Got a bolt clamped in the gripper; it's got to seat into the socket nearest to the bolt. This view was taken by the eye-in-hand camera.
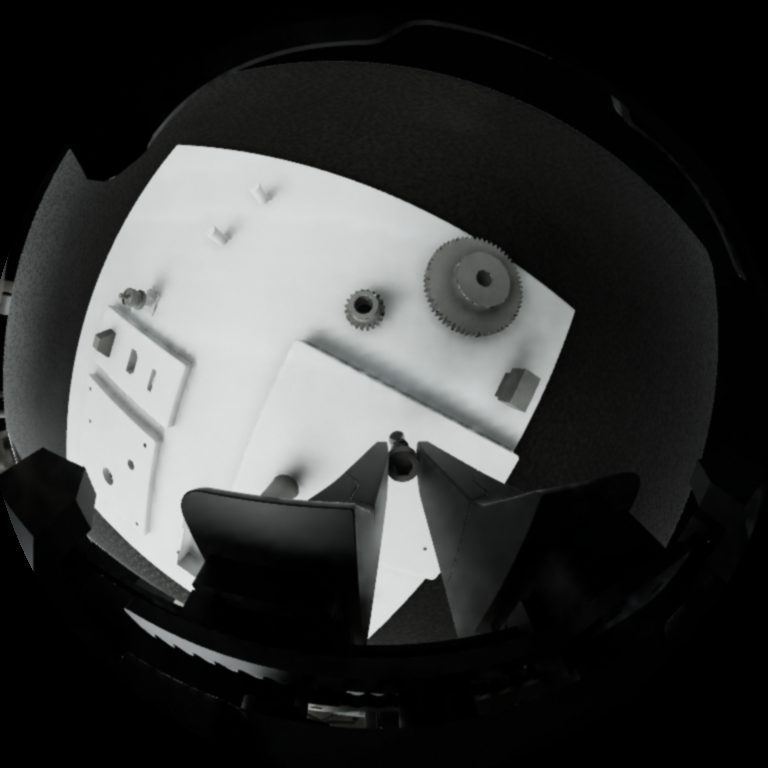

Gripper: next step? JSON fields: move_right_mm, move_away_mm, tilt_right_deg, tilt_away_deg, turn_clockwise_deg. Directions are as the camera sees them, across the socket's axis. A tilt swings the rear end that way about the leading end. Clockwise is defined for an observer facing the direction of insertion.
{"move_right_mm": -0.1, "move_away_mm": 1.9, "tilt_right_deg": 2, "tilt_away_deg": 2, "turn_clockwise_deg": 0}
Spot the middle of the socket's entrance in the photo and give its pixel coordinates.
x=397, y=439
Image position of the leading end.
x=399, y=446
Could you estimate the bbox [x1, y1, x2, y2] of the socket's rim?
[389, 431, 405, 446]
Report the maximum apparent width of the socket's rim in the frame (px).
16 px
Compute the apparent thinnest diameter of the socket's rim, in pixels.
16 px
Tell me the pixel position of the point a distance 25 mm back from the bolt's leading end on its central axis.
x=402, y=464
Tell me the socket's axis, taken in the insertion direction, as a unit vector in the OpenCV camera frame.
[-0.03, -0.07, 1.00]
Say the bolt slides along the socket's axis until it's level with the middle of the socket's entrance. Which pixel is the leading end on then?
x=396, y=435
